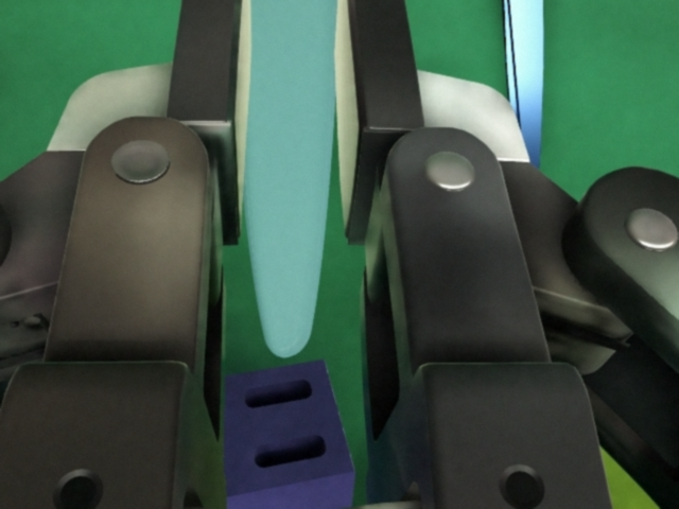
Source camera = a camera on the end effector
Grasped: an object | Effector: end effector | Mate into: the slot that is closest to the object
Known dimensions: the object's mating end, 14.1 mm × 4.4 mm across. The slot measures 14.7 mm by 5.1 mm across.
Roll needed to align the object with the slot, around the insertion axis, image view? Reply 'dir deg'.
cw 14

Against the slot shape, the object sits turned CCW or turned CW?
CCW

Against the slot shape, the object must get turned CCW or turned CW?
CW

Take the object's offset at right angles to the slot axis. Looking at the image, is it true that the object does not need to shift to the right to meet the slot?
Yes

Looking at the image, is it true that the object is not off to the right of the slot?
No

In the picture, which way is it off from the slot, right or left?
right

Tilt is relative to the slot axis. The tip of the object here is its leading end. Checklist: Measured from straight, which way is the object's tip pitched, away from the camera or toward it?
The tip is pitched 11° toward the camera.

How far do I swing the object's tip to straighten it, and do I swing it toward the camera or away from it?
11°, away from the camera
